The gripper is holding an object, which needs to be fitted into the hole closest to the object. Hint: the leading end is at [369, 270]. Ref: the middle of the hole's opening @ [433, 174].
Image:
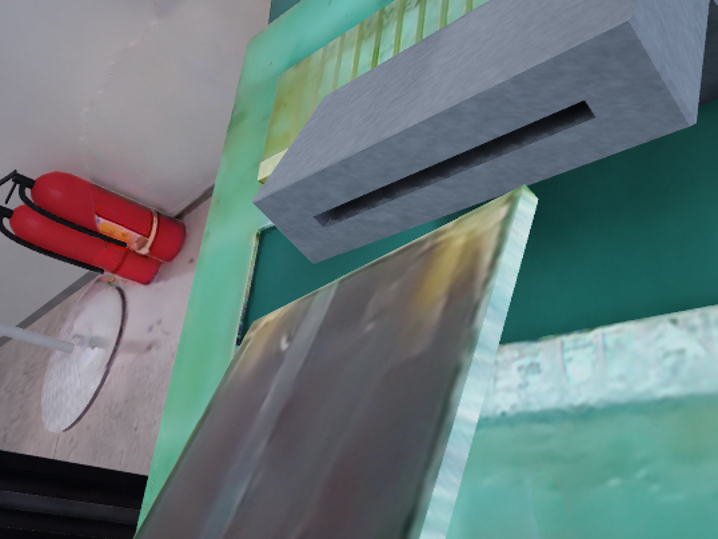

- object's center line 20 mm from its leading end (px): [325, 367]
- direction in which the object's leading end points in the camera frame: [0.30, -0.72, 0.63]
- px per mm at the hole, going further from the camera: 3.6
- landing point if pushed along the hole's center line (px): [427, 151]
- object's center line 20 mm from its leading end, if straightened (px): [322, 366]

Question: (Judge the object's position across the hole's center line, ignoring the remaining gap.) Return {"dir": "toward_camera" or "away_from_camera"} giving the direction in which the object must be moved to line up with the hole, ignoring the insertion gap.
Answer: {"dir": "away_from_camera"}

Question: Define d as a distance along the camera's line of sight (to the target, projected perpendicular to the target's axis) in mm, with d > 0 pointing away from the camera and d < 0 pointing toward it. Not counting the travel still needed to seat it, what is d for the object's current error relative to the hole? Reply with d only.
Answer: -5

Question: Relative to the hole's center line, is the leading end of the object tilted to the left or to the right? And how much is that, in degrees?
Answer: 1 degree left

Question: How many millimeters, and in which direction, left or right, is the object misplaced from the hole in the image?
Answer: 3 mm, left

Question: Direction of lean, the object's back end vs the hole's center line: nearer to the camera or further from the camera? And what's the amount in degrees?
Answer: 0 degrees

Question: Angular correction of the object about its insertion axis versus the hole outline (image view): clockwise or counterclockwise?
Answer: clockwise

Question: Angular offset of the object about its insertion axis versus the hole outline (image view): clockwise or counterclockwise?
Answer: counterclockwise
